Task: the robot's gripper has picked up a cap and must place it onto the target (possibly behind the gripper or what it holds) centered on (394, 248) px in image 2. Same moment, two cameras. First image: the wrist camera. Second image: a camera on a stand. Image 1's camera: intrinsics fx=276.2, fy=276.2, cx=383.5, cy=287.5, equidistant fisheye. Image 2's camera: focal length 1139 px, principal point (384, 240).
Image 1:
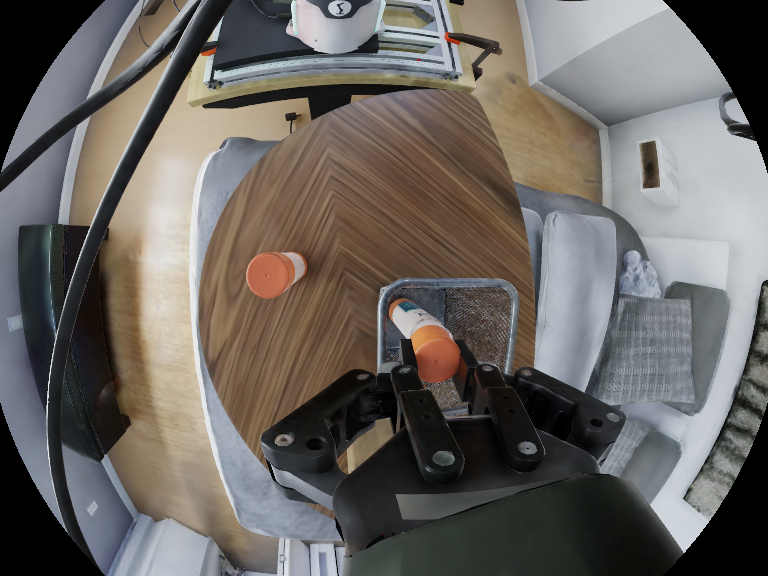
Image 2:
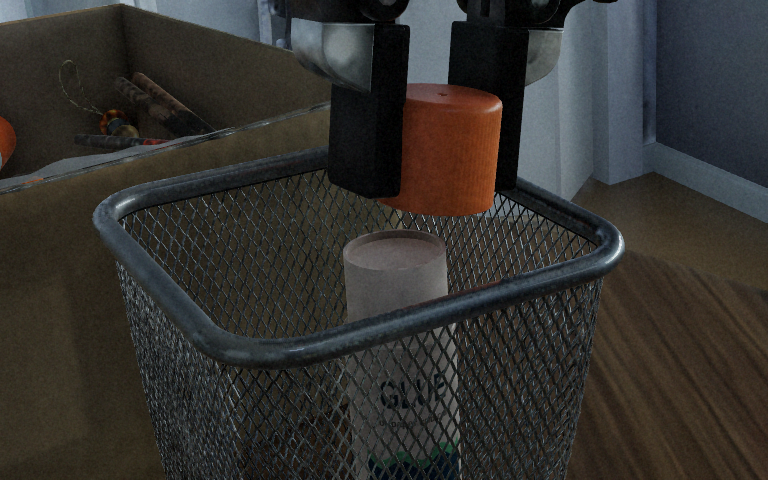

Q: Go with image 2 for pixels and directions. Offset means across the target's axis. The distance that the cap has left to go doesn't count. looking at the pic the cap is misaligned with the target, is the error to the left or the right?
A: to the right

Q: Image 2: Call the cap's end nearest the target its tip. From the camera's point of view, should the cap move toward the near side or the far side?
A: Toward the near side.

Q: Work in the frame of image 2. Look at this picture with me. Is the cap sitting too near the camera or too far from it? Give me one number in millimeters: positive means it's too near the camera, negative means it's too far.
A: -2.1 mm

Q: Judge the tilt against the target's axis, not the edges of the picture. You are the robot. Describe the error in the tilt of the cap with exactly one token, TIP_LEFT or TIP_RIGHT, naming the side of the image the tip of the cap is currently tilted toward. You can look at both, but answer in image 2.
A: TIP_LEFT

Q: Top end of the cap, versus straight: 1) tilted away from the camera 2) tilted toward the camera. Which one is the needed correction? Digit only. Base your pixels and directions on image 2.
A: 2
